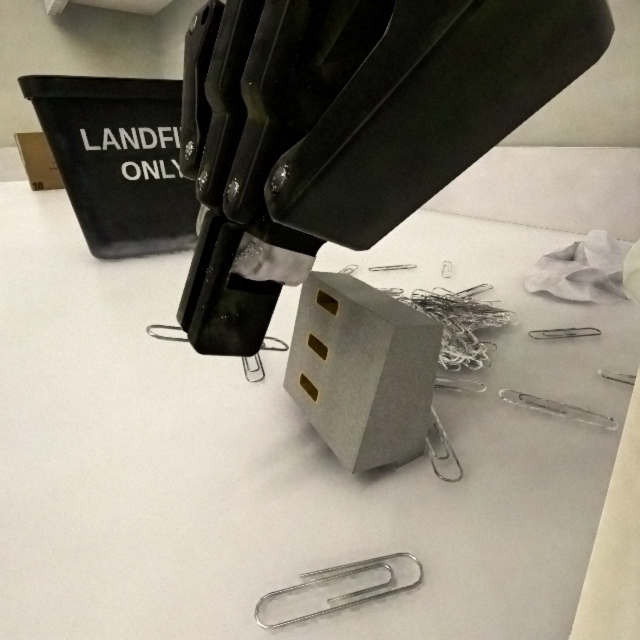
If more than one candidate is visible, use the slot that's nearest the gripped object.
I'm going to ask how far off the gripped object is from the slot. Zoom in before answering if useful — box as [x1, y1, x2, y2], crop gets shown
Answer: [240, 290, 380, 430]
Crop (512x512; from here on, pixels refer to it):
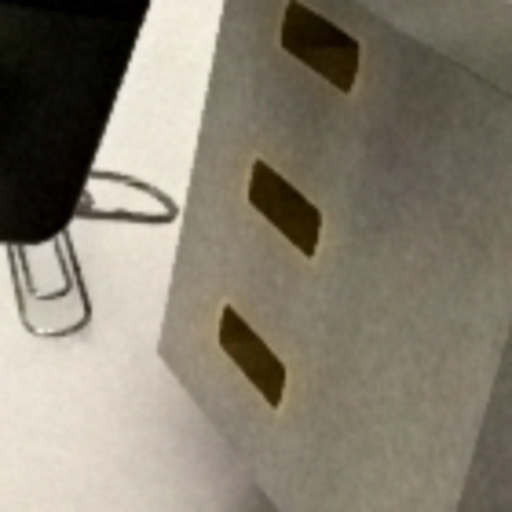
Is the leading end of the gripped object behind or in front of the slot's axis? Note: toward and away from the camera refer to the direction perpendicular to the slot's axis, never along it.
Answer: In front
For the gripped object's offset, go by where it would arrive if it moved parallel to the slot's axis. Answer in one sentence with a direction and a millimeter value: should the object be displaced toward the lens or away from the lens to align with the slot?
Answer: It should be displaced 4.5 mm away from the lens.
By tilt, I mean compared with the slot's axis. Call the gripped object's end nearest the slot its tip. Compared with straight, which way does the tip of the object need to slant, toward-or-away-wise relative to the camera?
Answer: Toward the camera
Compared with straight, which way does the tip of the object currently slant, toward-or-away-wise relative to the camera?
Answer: Away from the camera
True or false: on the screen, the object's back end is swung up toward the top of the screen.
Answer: True
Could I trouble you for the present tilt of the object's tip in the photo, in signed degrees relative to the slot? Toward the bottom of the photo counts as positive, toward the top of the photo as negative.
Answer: +6.5°
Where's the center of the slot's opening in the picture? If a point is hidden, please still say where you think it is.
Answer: (283, 206)
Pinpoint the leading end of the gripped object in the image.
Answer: (171, 200)
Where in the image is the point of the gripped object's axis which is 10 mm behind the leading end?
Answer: (88, 193)
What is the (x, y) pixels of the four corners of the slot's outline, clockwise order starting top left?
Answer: (255, 153), (324, 213), (312, 262), (246, 199)
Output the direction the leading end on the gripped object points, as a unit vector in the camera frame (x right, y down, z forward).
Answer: [0.73, 0.12, 0.67]
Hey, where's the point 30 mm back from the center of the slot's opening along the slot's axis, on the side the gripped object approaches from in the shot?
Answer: (22, 220)
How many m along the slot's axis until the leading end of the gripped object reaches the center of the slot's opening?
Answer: 0.0159 m
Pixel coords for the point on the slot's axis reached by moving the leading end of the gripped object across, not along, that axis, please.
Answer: (152, 213)
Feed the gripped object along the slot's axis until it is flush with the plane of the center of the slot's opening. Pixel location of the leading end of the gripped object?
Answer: (304, 194)
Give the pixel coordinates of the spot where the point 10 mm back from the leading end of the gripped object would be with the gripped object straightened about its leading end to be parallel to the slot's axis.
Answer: (78, 205)
